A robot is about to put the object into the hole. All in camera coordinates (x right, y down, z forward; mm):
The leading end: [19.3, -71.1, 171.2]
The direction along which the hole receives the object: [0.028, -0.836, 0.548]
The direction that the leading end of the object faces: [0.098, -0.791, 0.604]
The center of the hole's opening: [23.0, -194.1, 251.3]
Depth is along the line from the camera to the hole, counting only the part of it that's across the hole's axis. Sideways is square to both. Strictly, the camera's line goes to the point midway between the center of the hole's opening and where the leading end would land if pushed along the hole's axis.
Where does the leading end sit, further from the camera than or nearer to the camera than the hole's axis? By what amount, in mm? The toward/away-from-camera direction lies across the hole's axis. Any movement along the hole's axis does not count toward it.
0.4 mm further

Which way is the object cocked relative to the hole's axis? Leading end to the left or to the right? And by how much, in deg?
3° right

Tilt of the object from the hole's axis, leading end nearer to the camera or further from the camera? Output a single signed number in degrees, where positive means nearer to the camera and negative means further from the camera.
-5
